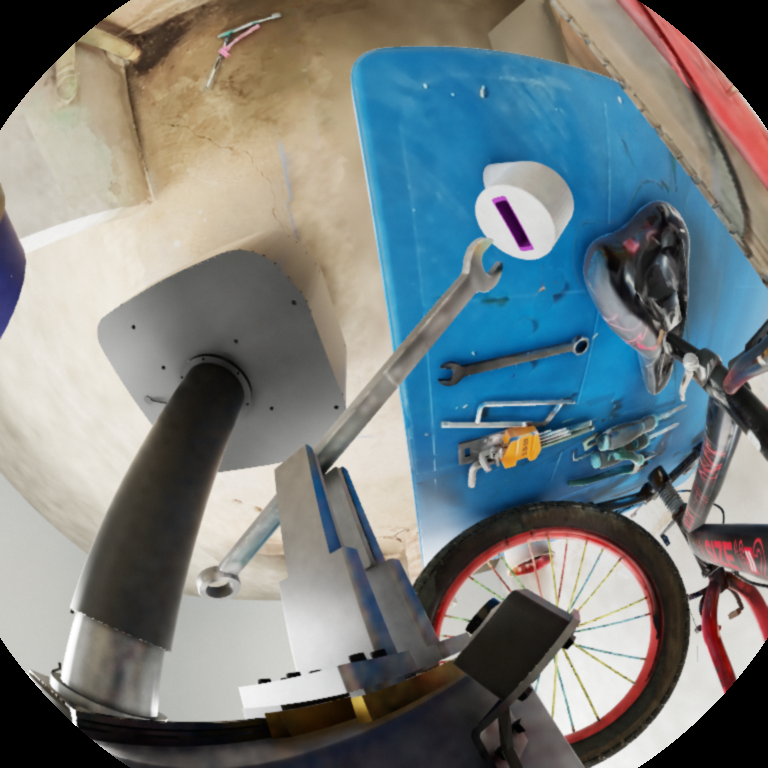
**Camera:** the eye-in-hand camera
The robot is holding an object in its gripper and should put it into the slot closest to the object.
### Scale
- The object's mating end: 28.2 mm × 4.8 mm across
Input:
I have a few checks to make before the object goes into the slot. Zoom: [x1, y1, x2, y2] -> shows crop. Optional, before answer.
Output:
[340, 110, 600, 370]
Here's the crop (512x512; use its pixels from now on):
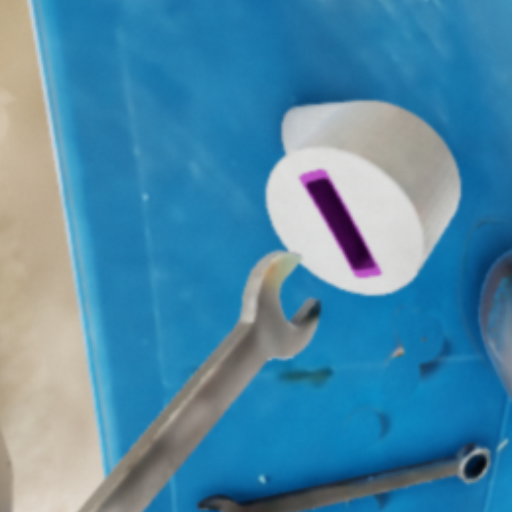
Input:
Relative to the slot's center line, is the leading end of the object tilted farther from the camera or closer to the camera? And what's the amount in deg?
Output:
Closer, 3°
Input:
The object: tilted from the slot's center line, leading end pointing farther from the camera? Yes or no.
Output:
No
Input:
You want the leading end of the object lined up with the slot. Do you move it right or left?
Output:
Left
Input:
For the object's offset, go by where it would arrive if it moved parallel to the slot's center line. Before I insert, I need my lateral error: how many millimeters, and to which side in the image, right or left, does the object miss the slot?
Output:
1.7 mm, right
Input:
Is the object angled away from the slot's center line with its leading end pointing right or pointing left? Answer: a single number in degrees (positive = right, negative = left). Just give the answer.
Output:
1
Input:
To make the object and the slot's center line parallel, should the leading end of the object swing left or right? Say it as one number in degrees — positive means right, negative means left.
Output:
-1
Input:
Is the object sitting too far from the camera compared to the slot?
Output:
No
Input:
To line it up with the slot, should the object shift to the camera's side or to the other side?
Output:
the other side
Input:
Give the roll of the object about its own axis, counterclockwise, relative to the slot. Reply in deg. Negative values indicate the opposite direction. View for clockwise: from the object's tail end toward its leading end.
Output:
-12
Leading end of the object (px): x=306, y=278
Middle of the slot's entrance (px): x=341, y=225
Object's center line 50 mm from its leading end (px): x=199, y=405
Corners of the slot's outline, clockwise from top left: x=304, y=183, x=327, y=176, x=377, y=267, x=354, y=270
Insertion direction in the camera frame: [0.62, -0.76, 0.18]
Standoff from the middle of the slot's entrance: 29.7 mm
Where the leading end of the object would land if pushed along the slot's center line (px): x=350, y=223
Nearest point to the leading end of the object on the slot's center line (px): x=296, y=280
